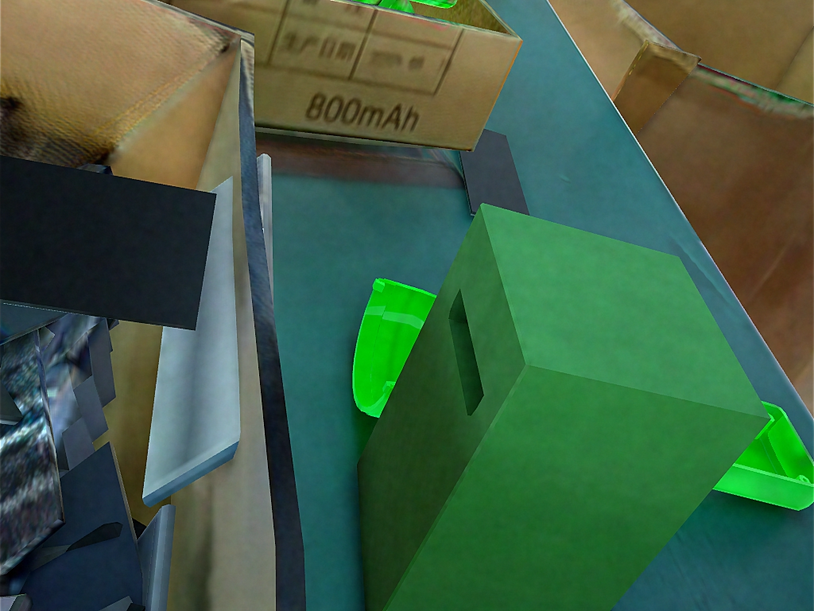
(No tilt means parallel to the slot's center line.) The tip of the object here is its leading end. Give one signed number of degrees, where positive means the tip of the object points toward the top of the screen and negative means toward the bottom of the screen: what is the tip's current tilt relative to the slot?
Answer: 4
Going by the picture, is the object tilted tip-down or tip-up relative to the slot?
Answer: tip-up
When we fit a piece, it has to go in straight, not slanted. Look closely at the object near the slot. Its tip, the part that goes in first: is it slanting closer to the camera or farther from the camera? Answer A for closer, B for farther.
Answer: A
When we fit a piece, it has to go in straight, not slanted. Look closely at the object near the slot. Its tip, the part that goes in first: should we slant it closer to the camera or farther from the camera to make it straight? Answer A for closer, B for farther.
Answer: B
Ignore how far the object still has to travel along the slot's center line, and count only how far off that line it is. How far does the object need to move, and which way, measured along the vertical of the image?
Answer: 6.3 mm toward the bottom
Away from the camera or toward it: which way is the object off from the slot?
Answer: toward
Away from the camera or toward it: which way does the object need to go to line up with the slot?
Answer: away
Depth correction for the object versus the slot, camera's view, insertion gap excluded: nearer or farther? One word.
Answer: farther
